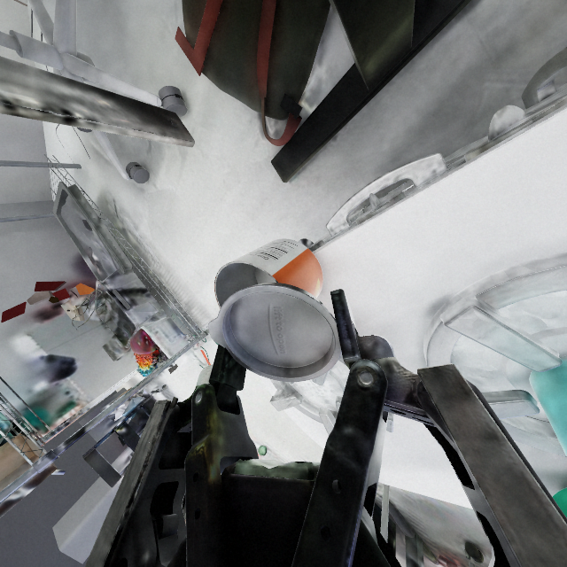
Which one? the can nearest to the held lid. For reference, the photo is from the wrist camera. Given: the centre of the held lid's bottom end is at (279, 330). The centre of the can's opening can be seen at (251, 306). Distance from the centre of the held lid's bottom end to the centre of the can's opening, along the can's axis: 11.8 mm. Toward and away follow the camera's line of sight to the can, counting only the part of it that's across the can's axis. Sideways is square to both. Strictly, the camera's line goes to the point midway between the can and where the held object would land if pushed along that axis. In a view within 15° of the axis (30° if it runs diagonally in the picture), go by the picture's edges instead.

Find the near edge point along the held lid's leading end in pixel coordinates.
(313, 295)

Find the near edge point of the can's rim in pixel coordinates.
(273, 278)

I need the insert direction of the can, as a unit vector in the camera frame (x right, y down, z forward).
[0.46, -0.43, 0.77]

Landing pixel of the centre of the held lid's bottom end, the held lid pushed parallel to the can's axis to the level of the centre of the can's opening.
(288, 318)

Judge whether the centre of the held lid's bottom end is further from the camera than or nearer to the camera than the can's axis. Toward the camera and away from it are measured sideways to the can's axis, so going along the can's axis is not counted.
Nearer

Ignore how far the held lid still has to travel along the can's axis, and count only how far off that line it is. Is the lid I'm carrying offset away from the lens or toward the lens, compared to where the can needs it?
It's offset toward the lens.

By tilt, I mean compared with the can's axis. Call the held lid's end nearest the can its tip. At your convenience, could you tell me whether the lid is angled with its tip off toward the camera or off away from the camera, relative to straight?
Away

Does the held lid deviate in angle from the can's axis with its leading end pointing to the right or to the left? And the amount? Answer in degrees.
Left, 13 degrees

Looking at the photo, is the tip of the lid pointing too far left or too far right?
It's pointing too far left.
